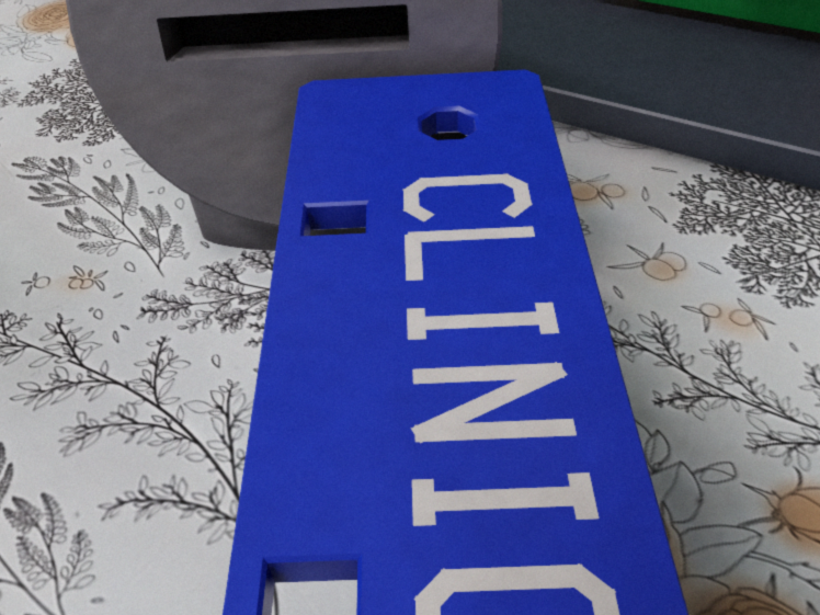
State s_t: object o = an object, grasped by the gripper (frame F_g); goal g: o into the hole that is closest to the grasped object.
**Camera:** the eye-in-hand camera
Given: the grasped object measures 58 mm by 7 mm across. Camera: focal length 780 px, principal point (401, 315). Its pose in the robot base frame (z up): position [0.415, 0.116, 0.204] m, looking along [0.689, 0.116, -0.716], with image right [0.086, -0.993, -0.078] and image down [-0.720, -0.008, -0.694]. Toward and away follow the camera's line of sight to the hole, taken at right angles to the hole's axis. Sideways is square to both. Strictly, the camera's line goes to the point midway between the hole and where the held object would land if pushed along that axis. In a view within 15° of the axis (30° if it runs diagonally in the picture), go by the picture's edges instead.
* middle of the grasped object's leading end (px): (418, 87)
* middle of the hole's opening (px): (283, 33)
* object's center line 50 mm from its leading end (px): (426, 214)
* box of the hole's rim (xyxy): [156, 4, 409, 61]
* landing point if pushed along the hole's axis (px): (419, 83)

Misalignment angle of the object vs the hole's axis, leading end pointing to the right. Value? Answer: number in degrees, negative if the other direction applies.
-9

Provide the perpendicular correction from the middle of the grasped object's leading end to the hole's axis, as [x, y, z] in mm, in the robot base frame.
[1.6, 32.8, 13.3]

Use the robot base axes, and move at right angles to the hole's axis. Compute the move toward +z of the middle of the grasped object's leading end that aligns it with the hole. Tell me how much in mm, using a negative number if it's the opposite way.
13.3

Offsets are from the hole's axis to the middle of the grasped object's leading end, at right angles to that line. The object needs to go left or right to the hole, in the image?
Left

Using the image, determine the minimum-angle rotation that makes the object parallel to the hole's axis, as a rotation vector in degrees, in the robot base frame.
[-1, 13, -3]

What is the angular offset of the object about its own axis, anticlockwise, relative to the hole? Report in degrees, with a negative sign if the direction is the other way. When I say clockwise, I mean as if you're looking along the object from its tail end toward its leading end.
-1

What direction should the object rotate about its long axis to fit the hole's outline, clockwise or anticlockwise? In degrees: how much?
anticlockwise, 1°

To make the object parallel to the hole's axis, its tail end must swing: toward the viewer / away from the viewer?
toward

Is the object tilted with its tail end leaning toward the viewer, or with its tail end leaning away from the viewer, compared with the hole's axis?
away

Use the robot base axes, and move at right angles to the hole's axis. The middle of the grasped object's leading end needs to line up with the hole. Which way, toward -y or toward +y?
+y
